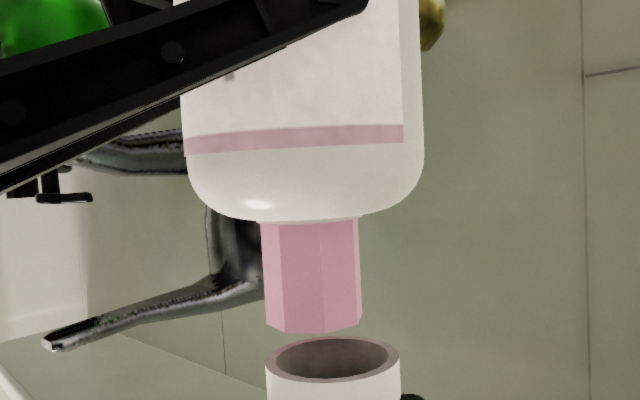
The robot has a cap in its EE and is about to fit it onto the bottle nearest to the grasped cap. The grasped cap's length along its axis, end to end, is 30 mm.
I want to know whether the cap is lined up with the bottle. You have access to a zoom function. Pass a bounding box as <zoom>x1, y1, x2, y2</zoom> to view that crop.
<zoom>230, 180, 450, 400</zoom>
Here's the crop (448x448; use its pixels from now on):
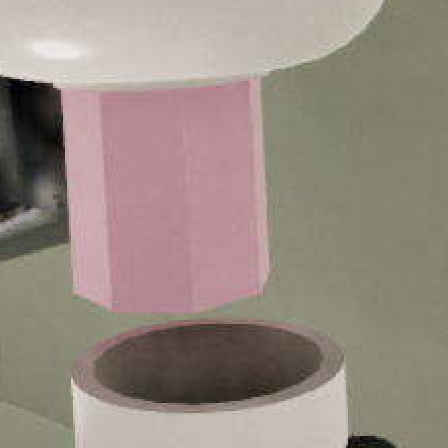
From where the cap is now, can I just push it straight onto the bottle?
No. Move the cap 2.6 mm left and 7.7 mm to the far side. Then guide it straight on.
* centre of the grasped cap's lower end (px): (207, 359)
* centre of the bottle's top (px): (174, 282)
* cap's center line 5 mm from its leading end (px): (210, 415)
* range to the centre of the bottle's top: 10.3 cm
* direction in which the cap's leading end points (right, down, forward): [-0.06, -1.00, -0.05]
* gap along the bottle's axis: 4.7 mm
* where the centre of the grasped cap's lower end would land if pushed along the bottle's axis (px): (204, 306)
